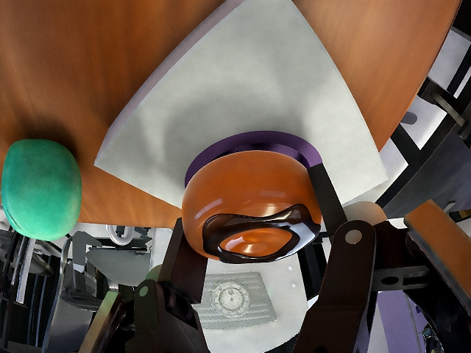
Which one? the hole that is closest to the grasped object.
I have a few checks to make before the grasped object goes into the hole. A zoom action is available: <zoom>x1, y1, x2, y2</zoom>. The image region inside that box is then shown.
<zoom>100, 40, 370, 310</zoom>
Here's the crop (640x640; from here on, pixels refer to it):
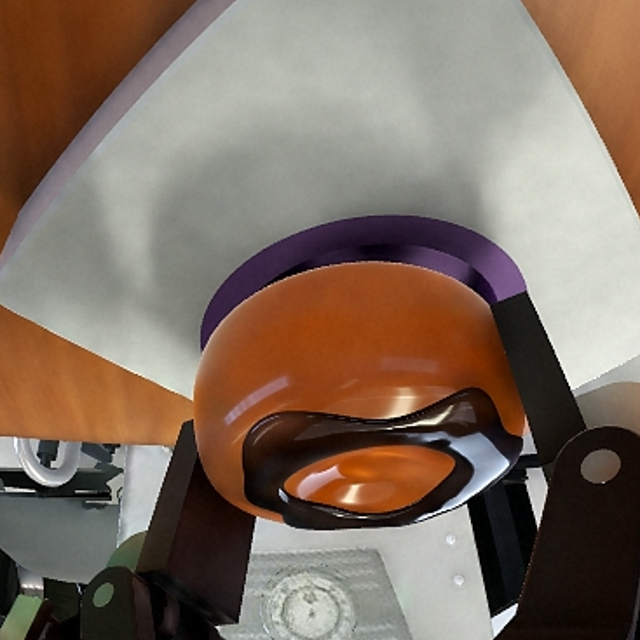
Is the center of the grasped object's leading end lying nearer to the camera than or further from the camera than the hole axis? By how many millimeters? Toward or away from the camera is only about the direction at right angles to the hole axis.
Nearer, 12.5 mm
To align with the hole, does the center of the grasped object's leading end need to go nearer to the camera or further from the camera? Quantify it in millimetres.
Further, 12.5 mm
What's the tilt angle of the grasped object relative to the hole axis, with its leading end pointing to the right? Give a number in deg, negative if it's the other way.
0
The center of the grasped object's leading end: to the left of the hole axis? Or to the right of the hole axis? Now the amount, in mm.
Left, 4.0 mm
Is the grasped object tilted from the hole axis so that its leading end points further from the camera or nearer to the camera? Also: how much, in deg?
Further, 1°
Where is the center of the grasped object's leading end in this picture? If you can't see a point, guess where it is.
(352, 364)
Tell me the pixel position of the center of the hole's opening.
(368, 344)
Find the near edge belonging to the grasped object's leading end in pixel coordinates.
(332, 258)
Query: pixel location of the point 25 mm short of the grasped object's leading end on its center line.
(369, 479)
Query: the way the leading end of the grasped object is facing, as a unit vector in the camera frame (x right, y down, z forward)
[-0.08, -0.76, 0.65]
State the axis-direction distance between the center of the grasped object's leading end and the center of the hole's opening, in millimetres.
13.5 mm
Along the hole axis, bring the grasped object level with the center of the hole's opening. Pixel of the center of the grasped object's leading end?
(345, 312)
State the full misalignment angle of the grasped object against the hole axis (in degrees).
1°
